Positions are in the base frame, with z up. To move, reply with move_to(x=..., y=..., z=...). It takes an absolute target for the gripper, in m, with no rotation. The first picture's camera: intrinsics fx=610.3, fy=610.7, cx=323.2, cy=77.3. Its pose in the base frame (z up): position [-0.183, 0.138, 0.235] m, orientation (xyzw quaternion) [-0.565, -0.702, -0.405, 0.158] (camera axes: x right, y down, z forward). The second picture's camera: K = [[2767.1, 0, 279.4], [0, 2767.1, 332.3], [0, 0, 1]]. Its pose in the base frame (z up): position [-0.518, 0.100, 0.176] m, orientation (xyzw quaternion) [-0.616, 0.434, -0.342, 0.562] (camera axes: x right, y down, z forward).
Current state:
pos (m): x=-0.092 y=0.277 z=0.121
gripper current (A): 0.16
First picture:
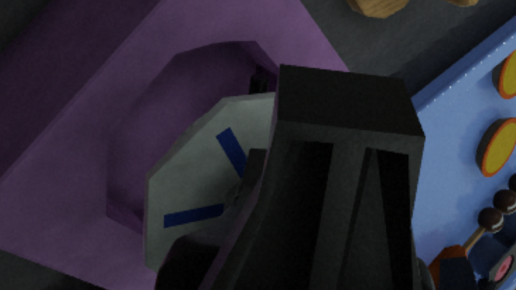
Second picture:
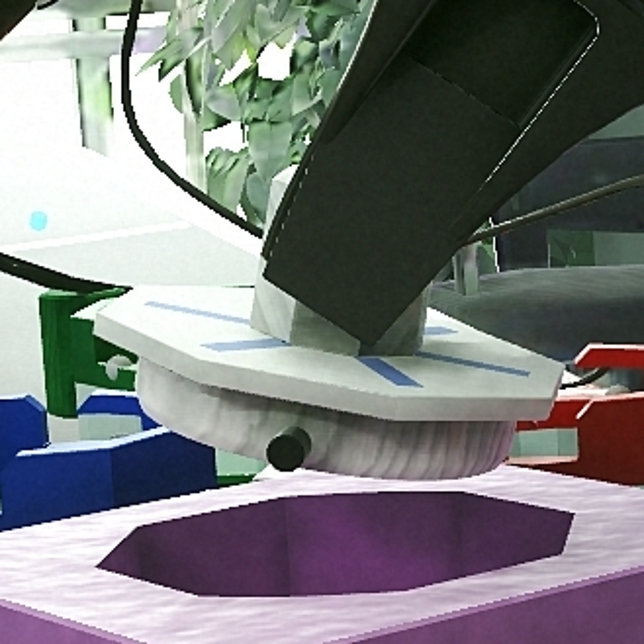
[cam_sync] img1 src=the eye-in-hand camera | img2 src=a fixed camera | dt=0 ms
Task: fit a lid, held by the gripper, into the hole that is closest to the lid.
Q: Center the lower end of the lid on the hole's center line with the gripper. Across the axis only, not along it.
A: move_to(x=-0.094, y=0.274, z=0.121)
